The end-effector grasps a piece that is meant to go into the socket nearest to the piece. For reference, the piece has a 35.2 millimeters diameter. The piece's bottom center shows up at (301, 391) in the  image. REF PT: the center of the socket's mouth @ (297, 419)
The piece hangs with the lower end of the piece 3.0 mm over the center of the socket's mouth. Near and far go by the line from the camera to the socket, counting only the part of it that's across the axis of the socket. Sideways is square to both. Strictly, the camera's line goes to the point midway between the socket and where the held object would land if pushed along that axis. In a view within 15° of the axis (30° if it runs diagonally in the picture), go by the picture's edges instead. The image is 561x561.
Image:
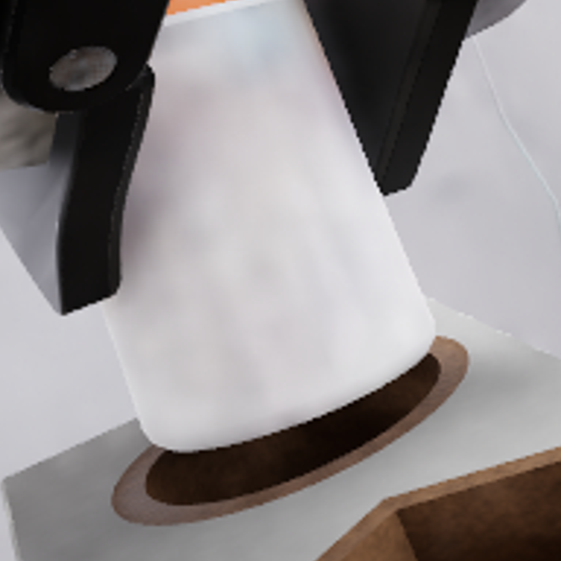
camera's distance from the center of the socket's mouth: 16.4 cm
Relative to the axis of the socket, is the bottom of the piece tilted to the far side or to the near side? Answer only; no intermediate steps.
near side
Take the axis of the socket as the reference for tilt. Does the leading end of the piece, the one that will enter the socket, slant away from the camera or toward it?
toward
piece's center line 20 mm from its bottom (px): (243, 239)
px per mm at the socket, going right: 8.8
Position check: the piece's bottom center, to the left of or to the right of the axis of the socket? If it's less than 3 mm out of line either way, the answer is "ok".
ok
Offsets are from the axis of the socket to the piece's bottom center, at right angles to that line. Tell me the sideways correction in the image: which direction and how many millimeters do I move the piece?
Left, 2 mm
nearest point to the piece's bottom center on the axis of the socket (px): (287, 397)
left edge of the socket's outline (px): (144, 486)
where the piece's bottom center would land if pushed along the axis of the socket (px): (310, 412)
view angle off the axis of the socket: 71 degrees
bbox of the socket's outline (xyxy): [144, 348, 439, 505]
